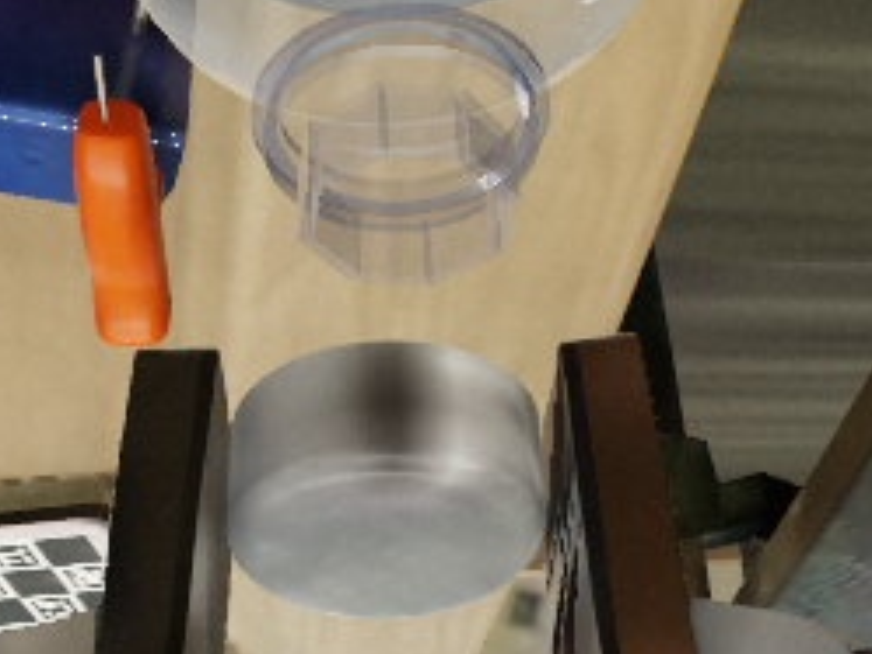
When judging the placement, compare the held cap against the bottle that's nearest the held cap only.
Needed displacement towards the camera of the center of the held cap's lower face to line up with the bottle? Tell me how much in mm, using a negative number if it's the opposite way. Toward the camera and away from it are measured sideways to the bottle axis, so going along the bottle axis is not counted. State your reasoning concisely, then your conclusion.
Leading end at (385, 434), bottle at (408, 219)
Gap along the axis ≈ 25.9 mm
Pushed straight on, it lands at (376, 206)
Its miss has a component of 14.4 px closer to the camera
Scale that way ≈ 6.7 px/mm
Offset = 14.4 / 6.7 = 2.1 mm
So: -2.1
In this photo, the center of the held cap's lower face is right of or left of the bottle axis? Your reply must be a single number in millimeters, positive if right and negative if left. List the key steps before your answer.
Leading end at (385, 434), bottle at (408, 219)
Gap along the axis ≈ 25.9 mm
Pushed straight on, it lands at (376, 206)
Its miss has a component of 31.0 px left
Scale that way ≈ 10.52 px/mm
Offset = 31.0 / 10.52 = 2.9 mm
So: -2.9
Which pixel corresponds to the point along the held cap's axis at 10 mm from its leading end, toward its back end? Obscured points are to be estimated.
(387, 533)
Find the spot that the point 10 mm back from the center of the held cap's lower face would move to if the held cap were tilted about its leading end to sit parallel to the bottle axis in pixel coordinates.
(389, 534)
